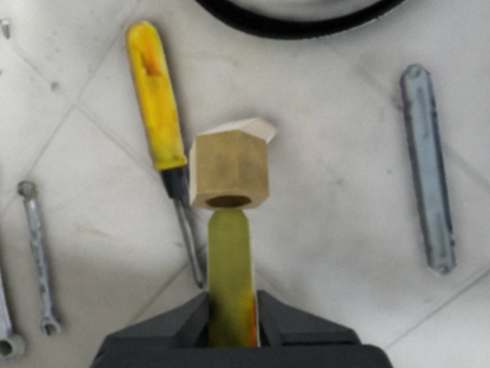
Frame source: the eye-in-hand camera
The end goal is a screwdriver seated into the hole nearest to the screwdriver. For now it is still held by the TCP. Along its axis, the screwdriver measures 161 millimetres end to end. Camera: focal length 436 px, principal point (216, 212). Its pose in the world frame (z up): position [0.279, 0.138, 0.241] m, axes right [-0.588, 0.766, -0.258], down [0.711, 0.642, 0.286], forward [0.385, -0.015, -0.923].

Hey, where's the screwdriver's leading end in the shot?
(228, 211)
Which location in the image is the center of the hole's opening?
(228, 201)
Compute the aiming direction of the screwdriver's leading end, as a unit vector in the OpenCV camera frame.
[-0.02, -0.94, 0.33]
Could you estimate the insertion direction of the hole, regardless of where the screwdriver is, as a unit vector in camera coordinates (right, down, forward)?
[-0.02, -0.97, 0.26]
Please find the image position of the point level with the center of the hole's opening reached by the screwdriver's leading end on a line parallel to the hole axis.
(228, 200)
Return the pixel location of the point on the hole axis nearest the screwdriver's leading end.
(228, 212)
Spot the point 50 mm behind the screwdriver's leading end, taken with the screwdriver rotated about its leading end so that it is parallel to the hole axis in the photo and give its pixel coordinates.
(232, 327)
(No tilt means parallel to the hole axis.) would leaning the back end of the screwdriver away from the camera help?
yes
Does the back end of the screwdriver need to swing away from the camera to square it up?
Yes
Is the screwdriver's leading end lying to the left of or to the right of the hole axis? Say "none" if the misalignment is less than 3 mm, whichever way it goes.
none
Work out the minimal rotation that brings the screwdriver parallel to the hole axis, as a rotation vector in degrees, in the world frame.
[-3, 3, -1]
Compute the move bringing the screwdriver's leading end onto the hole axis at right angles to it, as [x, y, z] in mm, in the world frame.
[1.3, 0.5, -2.1]
